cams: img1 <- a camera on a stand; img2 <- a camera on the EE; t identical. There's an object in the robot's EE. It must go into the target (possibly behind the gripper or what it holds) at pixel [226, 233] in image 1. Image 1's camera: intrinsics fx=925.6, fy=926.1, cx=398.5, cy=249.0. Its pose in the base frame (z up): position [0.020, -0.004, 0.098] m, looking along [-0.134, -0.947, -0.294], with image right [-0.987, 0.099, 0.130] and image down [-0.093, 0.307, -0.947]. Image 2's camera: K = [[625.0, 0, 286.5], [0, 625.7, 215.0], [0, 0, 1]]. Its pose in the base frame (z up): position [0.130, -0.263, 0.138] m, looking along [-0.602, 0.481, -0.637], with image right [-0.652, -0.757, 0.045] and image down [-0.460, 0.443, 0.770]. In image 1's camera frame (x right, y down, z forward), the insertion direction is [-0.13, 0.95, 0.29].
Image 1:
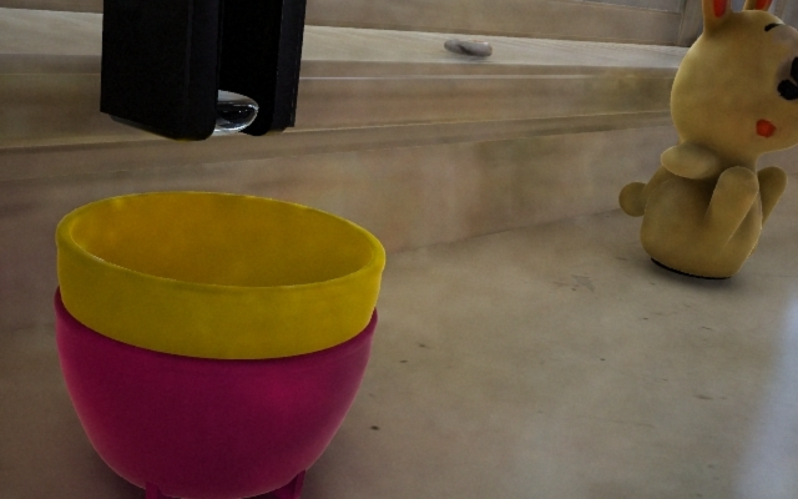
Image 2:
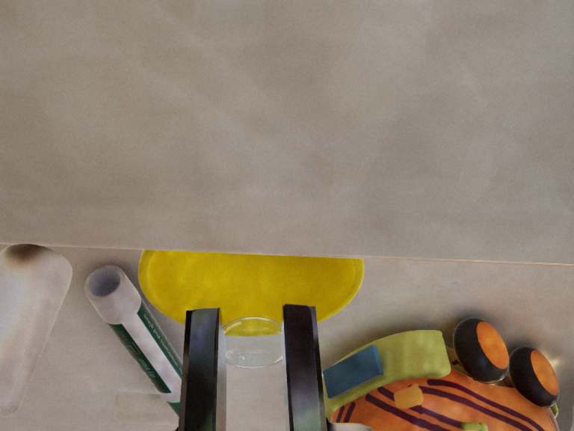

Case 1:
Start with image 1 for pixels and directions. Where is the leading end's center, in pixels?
(205, 132)
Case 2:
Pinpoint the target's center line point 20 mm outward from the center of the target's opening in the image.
(235, 126)
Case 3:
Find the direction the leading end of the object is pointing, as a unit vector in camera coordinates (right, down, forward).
[-0.11, 0.95, 0.28]
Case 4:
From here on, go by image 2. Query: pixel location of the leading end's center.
(253, 326)
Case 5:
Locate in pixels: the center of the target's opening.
(252, 282)
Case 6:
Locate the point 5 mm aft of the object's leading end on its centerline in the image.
(253, 345)
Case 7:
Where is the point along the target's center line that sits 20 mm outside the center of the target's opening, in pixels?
(253, 352)
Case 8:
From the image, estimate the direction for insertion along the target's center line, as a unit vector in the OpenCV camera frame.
[-0.05, -0.77, 0.64]
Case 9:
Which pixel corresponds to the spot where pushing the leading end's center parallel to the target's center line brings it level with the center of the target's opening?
(252, 266)
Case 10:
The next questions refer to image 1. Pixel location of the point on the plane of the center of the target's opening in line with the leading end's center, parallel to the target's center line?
(199, 222)
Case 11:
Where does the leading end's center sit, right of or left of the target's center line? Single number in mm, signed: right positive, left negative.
-5.2
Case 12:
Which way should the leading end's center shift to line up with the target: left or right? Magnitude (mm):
Right, 5.2 mm
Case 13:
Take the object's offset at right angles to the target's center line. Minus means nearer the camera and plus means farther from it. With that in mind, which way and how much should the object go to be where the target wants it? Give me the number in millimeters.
-5.5 mm
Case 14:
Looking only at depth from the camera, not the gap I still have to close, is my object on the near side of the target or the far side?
It's on the far side.
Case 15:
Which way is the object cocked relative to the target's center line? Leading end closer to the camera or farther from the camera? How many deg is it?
Closer, 0.9 deg
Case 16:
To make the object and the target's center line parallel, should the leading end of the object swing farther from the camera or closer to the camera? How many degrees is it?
Farther, 0.9 deg
